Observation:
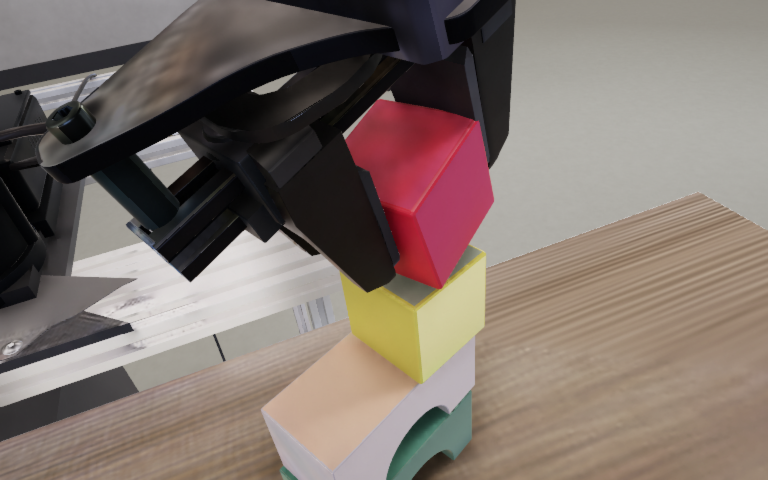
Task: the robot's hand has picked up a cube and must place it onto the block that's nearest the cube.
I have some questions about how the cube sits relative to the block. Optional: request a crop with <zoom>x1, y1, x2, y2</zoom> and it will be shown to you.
<zoom>250, 100, 560, 410</zoom>
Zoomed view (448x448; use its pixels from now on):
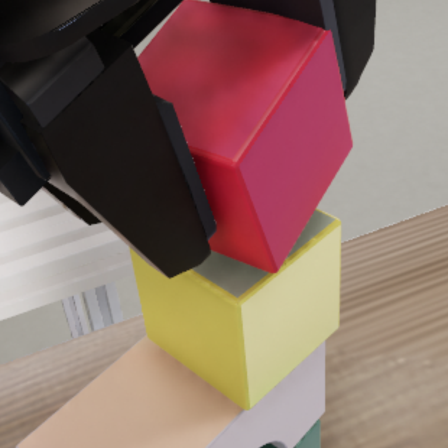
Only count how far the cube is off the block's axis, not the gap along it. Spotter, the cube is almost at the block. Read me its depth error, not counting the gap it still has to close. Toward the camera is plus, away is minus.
-3 mm
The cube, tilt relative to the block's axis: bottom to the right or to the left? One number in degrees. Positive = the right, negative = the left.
11
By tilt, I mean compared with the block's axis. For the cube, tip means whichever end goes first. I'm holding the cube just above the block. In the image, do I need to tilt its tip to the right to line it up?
No
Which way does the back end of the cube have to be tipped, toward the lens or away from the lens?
Away from the lens
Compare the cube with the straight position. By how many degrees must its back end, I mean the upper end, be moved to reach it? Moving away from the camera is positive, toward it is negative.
+14°
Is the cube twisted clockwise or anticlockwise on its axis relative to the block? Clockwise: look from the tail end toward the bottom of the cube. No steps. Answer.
Anticlockwise
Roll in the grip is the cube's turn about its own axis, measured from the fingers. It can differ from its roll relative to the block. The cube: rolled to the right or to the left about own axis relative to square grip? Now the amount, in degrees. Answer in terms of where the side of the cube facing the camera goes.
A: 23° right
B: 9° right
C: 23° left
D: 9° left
B
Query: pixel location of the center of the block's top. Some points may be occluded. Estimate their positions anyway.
(232,225)
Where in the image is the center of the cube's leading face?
(249,187)
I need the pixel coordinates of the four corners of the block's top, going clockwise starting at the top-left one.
(123,232), (229,162), (344,218), (237,305)
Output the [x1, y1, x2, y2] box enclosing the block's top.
[123, 162, 344, 305]
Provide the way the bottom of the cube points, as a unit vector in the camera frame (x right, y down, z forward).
[0.28, 0.59, 0.76]
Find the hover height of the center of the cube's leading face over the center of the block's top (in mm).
7
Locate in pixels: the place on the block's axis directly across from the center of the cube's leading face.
(230,197)
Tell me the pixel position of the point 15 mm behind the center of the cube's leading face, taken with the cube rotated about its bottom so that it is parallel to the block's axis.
(245,118)
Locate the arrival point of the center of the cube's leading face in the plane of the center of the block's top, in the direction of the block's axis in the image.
(251,215)
